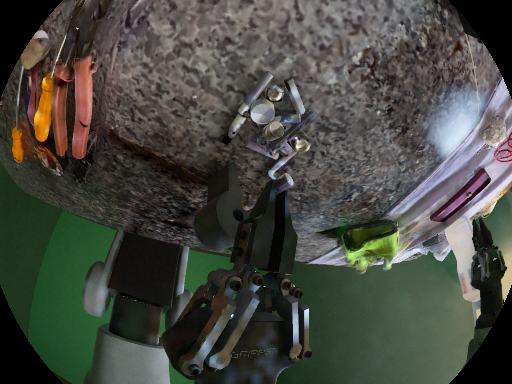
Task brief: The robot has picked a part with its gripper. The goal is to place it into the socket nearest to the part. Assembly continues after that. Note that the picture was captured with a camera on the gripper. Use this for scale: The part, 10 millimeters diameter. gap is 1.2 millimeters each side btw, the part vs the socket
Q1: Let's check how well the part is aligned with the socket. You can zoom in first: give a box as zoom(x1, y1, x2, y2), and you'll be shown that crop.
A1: zoom(200, 160, 300, 260)
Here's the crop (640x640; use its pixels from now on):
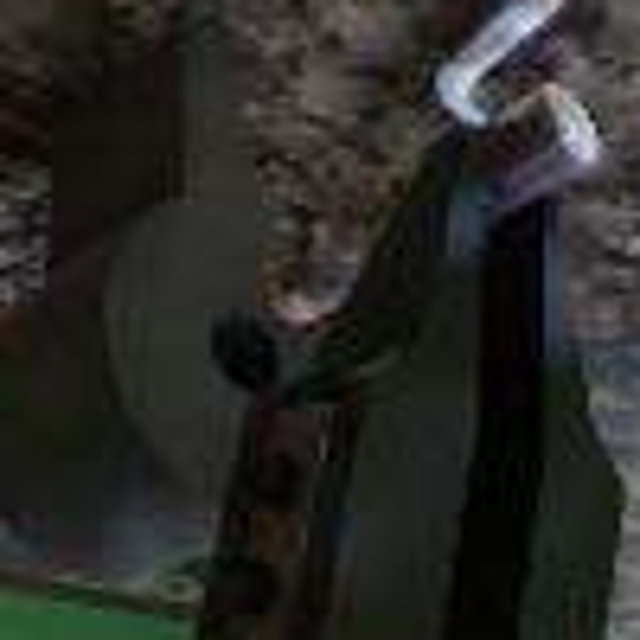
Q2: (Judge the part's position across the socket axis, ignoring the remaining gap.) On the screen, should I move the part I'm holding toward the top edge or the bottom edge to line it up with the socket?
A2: bottom
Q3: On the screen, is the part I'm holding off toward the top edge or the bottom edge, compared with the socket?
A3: top
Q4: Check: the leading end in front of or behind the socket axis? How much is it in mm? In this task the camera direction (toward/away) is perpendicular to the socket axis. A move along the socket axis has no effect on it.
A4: in front, 3.5 mm
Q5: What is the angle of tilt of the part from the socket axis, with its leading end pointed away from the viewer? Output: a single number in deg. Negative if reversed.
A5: -1.1
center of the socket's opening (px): [246, 352]
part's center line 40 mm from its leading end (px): [539, 142]
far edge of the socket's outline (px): [272, 337]
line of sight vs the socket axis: 47.3°
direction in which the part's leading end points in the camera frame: [-0.72, 0.43, 0.55]
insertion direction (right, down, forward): [-0.70, 0.43, 0.57]
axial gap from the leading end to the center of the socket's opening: 14.3 mm
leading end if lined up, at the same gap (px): [319, 313]
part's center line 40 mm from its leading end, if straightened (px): [535, 142]
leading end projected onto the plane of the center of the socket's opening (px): [213, 329]
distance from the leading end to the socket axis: 6.0 mm
